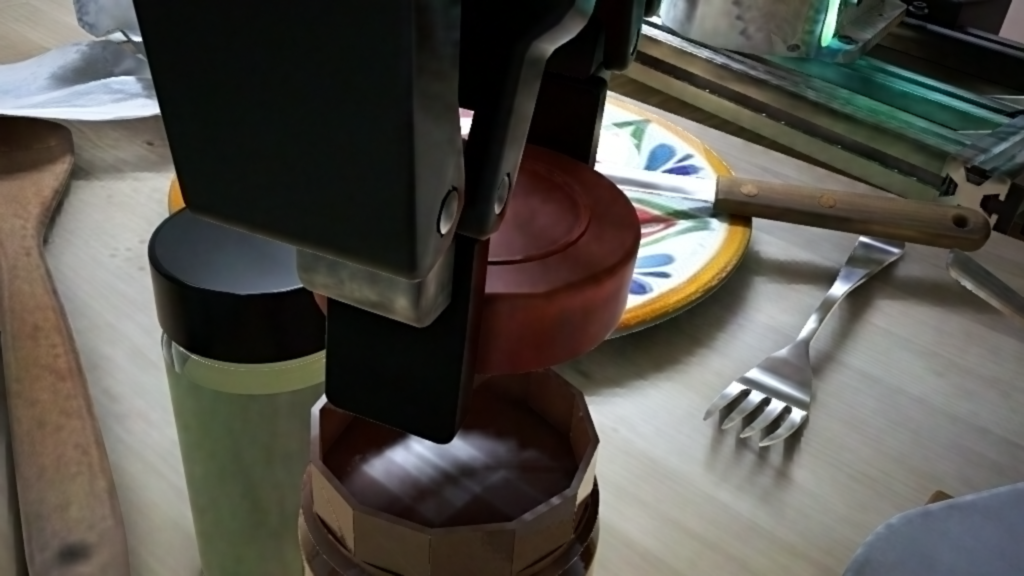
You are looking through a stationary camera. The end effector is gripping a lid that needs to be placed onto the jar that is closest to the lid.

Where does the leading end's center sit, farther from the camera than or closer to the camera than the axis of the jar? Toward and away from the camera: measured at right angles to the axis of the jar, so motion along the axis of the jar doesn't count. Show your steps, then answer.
Leading end at (471, 275), jar at (453, 425)
Gap along the axis ≈ 18.1 mm
Pushed straight on, it lands at (467, 357)
Its miss has a component of 68.5 px farther from the camera
Scale that way ≈ 3.61 px/mm
Offset = 68.5 / 3.61 = 19.0 mm
Answer: Farther

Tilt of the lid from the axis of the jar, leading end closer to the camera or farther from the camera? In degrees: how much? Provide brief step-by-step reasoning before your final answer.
Leading end at (471, 275)
10 mm back along its center line: (475, 226)
If it were straight, that would be at (473, 226)
The difference has a component of 0.4 px closer to the camera
At about 2.93 px/mm, that's 0.4 / 2.93 = 0.1 mm
Its back end leans asin(0.1 / 10) = 1° that way, so its leading end points farther from the camera
Answer: 1° farther

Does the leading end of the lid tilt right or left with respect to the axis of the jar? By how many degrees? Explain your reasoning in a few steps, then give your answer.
Leading end at (471, 275)
10 mm back along its center line: (475, 226)
If it were straight, that would be at (473, 226)
The difference has a component of 2.1 px right
At about 5.89 px/mm, that's 2.1 / 5.89 = 0.4 mm
Its back end leans asin(0.4 / 10) = 2° that way, so its leading end points left
Answer: 2° left

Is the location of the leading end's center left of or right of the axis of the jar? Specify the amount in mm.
1.9 mm right
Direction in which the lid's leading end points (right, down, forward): [-0.10, 0.82, 0.56]
